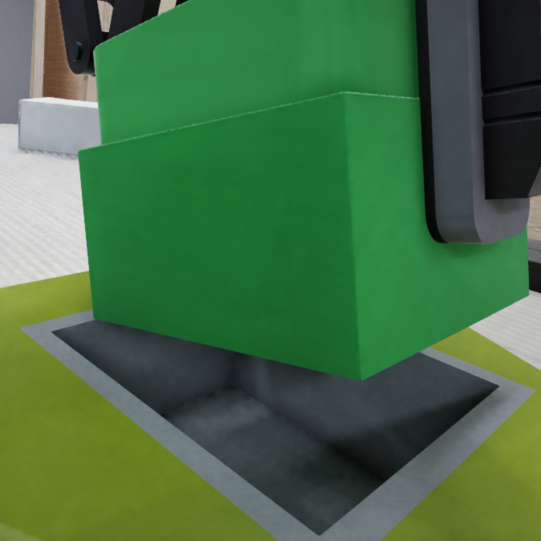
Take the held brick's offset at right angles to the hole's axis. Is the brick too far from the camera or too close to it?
Too far from the camera, by 5.6 mm.
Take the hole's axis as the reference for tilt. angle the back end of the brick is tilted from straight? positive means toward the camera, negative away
-9°
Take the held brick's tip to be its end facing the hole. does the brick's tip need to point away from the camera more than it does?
yes
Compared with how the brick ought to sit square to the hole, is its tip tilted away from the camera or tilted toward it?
Toward it
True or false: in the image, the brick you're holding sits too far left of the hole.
False
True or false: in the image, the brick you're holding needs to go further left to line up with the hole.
True
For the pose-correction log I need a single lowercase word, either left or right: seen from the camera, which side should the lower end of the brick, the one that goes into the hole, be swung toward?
left
